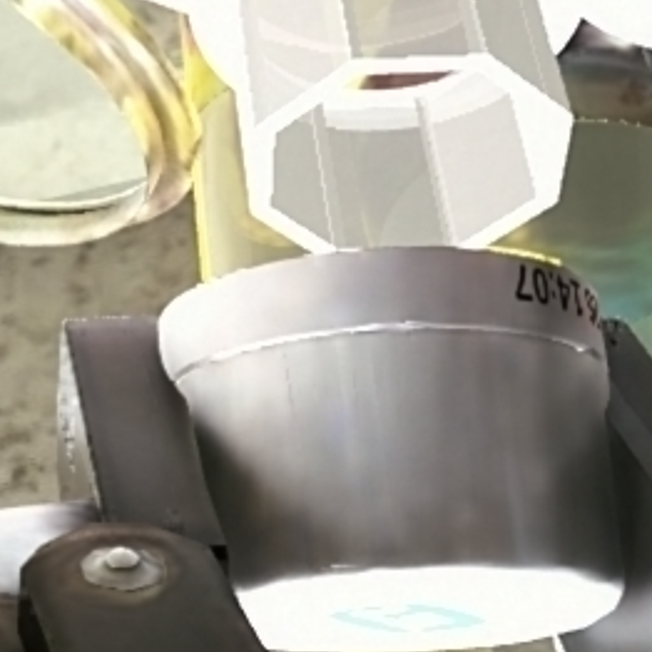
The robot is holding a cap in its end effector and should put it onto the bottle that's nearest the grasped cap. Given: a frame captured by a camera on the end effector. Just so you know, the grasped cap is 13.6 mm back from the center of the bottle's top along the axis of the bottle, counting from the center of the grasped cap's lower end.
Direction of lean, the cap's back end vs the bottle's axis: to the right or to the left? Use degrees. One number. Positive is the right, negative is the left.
-3.8

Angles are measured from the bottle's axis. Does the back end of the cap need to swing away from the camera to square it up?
No

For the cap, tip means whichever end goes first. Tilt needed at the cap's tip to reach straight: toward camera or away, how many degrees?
Away, 21.2°

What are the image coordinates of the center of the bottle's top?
(407, 165)

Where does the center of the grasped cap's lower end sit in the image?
(373, 311)

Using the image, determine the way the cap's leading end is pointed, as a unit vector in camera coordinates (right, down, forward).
[-0.01, -0.90, 0.43]

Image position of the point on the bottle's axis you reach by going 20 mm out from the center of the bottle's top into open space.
(449, 376)

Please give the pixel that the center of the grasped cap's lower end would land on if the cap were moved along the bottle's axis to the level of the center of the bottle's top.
(349, 173)
